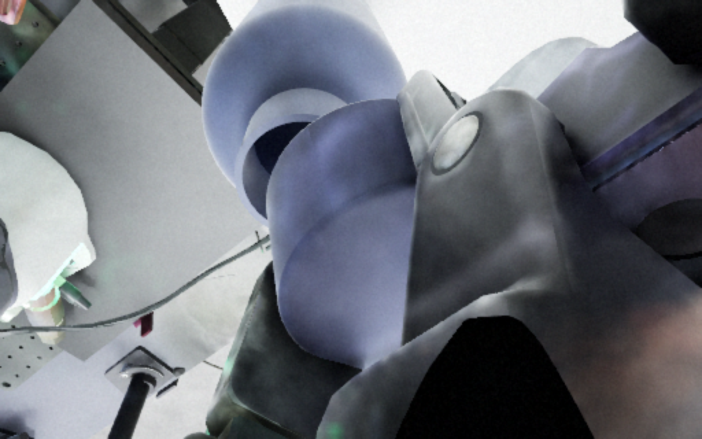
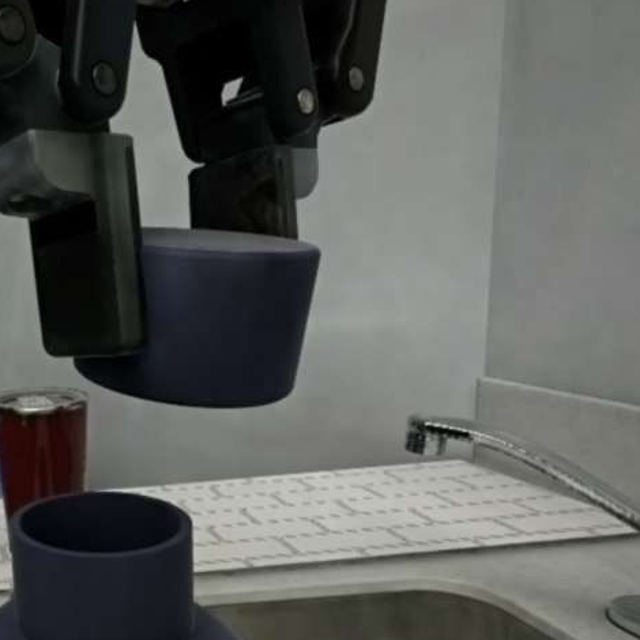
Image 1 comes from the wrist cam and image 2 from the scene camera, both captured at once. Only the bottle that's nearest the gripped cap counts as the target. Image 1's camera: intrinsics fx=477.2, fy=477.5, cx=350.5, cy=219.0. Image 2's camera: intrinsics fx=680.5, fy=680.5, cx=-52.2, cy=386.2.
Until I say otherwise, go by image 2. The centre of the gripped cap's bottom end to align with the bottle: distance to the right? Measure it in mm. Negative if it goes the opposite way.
-16.6
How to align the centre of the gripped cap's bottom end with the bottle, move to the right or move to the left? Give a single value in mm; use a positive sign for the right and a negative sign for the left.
-16.6
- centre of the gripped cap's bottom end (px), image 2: (177, 373)
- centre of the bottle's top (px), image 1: (304, 180)
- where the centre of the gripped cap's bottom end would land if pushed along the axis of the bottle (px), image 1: (361, 140)
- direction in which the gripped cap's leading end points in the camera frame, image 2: [-0.03, 0.95, 0.32]
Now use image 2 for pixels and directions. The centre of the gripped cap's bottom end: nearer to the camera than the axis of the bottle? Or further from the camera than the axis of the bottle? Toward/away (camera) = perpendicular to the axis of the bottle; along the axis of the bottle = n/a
further
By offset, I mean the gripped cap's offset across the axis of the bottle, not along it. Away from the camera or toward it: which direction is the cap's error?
Away from the camera.
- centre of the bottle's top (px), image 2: (98, 520)
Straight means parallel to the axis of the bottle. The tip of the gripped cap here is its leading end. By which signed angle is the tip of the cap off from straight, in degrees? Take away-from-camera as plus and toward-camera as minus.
+7°
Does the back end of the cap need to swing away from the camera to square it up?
Yes
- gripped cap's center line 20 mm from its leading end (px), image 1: (399, 261)
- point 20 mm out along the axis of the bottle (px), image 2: (94, 425)
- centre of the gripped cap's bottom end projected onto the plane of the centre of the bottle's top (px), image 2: (180, 507)
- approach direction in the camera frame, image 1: [-0.05, -0.53, 0.85]
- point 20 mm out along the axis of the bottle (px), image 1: (301, 220)
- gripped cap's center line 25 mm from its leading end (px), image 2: (196, 249)
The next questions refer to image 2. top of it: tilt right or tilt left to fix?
left
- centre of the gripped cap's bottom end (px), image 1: (371, 195)
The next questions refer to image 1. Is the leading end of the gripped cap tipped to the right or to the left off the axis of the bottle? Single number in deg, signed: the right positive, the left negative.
-9
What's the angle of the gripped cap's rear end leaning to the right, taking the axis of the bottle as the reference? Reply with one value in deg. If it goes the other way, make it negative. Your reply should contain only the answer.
+9
